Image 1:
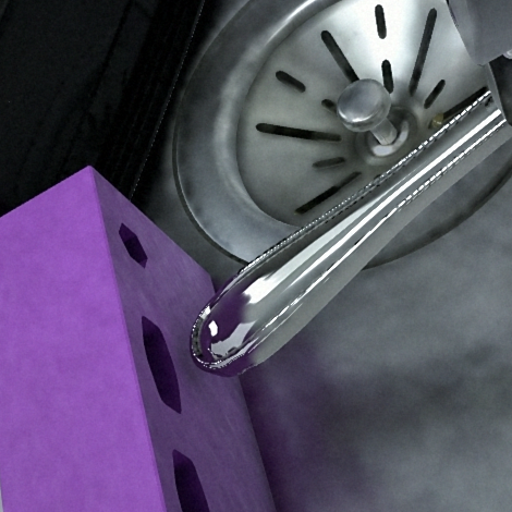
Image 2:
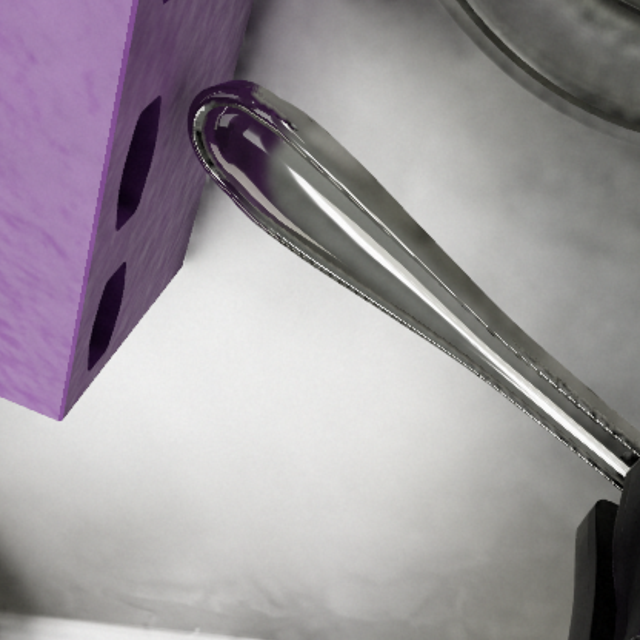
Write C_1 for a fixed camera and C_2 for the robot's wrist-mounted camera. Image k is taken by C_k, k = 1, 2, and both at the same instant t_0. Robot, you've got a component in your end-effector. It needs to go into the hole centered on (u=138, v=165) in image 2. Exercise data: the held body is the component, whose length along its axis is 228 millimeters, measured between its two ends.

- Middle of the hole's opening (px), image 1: [161, 363]
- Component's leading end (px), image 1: [199, 357]
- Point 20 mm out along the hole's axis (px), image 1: [243, 318]
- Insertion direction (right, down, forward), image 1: [-0.87, 0.48, 0.15]
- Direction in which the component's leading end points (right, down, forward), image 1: [-0.71, 0.57, 0.41]
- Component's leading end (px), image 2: [200, 104]
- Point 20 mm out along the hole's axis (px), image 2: [262, 228]
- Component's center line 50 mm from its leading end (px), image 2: [443, 305]
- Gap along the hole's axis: 3.0 mm
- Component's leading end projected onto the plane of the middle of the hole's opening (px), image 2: [181, 94]
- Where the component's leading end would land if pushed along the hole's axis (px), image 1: [187, 363]

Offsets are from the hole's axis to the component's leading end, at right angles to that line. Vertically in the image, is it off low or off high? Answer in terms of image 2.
High

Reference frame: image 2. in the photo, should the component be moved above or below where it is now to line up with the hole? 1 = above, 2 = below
2

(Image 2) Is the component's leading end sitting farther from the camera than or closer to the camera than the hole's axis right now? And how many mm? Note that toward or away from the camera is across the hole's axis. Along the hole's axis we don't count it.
Farther, 6.9 mm

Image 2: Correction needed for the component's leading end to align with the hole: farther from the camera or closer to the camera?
Closer

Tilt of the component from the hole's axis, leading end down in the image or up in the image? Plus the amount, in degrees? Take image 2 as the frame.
Up, 12°

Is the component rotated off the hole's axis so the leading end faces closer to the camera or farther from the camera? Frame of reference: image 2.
Farther

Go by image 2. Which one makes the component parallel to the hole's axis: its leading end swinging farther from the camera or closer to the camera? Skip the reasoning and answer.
Closer
